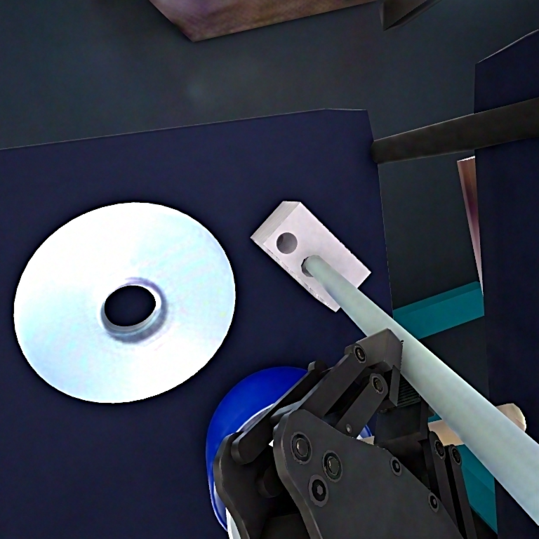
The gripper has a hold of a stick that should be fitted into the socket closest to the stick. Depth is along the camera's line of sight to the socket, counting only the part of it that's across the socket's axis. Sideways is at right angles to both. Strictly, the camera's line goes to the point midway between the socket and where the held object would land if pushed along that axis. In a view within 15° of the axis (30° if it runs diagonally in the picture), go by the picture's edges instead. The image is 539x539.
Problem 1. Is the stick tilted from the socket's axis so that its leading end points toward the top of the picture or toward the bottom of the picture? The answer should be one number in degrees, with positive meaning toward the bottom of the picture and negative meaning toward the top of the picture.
-6
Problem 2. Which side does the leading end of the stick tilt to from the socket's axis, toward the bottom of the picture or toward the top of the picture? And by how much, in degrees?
Up, 6°
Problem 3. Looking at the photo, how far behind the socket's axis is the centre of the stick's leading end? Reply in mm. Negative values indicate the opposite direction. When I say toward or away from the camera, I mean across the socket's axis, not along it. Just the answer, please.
-1.4
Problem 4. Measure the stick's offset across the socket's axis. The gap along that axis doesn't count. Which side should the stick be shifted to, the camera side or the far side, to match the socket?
The far side, 1.4 mm.
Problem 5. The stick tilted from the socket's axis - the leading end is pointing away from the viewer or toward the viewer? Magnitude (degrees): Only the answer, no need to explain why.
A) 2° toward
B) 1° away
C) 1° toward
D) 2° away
D
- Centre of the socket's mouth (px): (311, 266)
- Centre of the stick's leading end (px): (314, 264)
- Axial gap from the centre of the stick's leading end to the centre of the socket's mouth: 6.7 mm
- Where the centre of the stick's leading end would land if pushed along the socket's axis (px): (311, 262)
